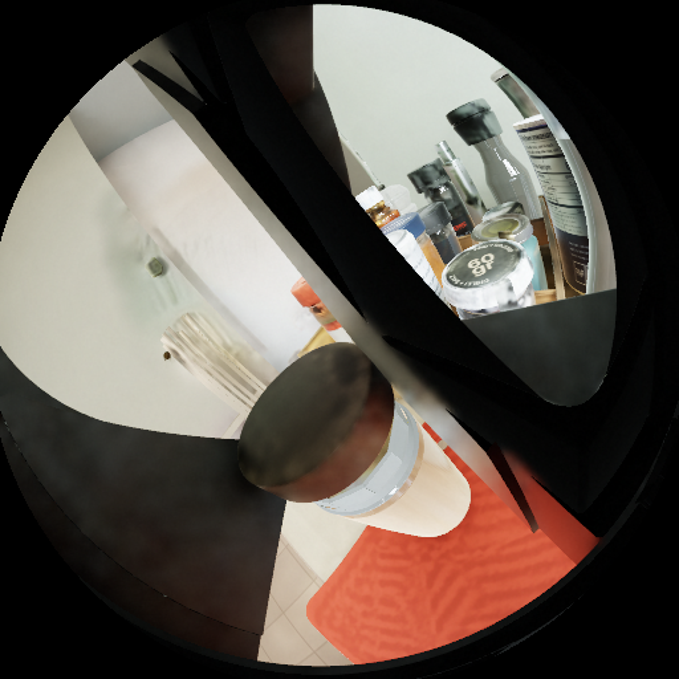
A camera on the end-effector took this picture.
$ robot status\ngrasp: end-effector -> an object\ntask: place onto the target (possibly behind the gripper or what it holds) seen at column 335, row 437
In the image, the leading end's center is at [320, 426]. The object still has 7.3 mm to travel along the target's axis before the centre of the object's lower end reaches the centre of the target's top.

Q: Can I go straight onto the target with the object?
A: Yes. It's lined up and straight, so guide it straight on.
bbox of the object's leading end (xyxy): [265, 364, 395, 503]
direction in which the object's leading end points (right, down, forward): [0.59, 0.68, 0.43]
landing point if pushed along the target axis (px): [335, 437]
